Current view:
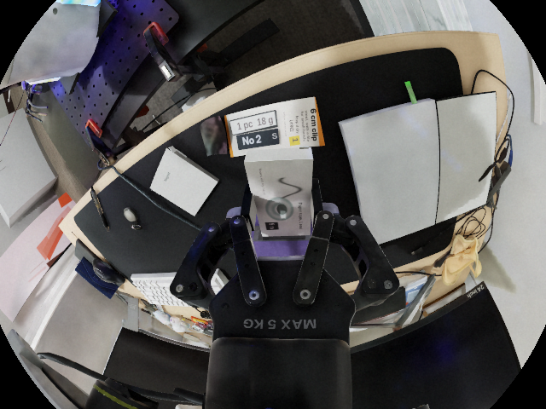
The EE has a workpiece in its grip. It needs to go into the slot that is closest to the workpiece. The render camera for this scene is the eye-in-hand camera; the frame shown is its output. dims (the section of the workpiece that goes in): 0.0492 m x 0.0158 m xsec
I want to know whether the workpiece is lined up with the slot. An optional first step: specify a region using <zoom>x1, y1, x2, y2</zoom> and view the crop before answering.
<zoom>210, 130, 370, 290</zoom>
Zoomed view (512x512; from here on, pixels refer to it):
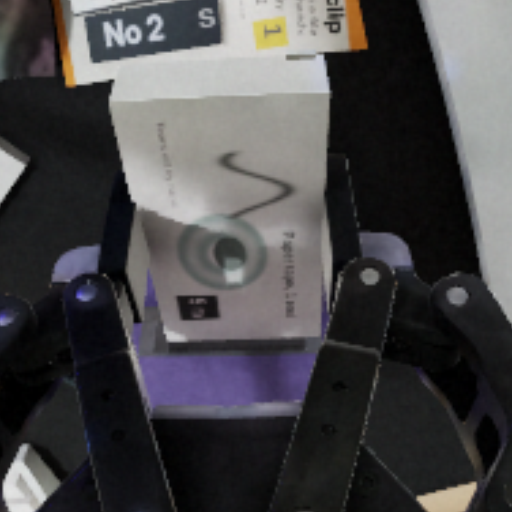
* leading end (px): [243, 320]
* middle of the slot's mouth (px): [230, 329]
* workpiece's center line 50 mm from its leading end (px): [233, 210]
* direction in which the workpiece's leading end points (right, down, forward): [0.10, 0.68, 0.73]
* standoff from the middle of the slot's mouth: 7.1 mm
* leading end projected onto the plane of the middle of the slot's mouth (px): [245, 332]
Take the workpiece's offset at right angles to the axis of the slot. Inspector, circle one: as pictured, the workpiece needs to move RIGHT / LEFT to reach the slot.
Left
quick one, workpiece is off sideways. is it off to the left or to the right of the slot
to the right
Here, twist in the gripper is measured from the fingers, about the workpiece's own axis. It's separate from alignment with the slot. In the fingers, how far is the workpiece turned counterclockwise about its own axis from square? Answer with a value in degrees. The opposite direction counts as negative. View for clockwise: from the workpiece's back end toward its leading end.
0
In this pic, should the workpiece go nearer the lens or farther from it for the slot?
Farther
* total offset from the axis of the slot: 5.2 mm
